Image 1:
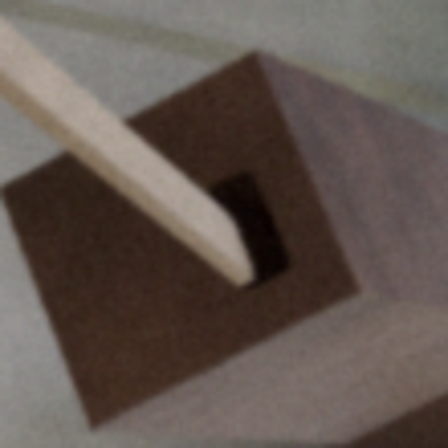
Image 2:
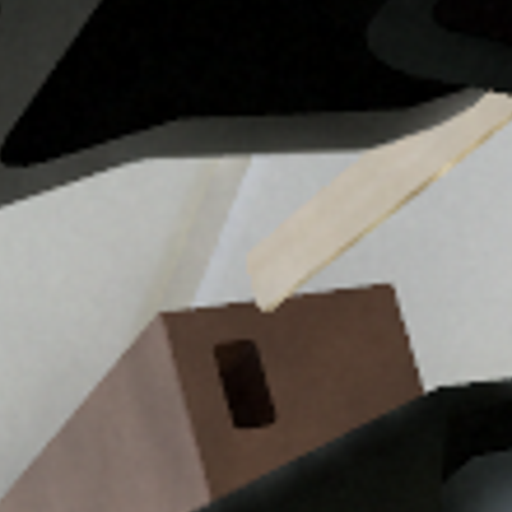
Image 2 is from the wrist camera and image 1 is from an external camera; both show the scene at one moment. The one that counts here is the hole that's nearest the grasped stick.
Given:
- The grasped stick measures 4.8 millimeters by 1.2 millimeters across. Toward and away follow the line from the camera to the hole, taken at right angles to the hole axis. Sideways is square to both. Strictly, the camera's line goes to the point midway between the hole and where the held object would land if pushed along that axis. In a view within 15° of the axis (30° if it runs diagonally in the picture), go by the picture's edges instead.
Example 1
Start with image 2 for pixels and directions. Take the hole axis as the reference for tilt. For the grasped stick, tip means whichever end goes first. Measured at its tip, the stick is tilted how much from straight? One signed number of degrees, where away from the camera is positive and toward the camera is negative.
+9.9°
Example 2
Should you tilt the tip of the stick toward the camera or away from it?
toward
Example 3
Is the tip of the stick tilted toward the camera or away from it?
away
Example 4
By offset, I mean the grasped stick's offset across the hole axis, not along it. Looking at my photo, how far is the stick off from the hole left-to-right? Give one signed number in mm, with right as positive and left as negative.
-4.5 mm
